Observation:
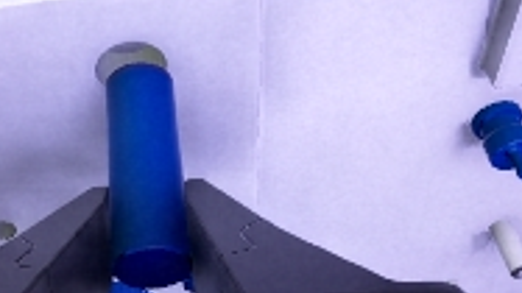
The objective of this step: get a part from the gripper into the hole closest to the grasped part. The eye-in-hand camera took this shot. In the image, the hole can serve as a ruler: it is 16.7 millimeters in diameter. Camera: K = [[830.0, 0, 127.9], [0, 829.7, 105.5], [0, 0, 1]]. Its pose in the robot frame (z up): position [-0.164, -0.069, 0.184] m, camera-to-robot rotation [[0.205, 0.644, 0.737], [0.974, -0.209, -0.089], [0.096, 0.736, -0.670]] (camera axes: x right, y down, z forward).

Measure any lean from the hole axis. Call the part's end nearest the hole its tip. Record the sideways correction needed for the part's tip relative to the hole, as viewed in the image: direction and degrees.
Left, 3°
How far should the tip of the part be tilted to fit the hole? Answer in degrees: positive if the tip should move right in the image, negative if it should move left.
-3°
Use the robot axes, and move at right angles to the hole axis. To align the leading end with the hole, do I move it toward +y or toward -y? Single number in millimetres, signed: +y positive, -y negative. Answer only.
-1.2
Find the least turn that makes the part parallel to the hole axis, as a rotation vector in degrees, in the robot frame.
[-3, 0, 0]
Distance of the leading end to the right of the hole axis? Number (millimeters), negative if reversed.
1.4
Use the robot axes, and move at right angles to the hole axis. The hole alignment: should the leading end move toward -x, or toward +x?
-x
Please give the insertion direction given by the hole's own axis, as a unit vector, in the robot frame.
[0.00, 0.00, -1.00]
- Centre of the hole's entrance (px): (130, 68)
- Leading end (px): (139, 85)
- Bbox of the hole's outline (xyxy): [95, 42, 166, 92]
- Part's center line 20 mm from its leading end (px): (143, 151)
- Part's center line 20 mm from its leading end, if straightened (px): (148, 150)
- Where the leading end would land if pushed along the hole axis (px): (137, 74)
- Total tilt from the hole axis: 3°
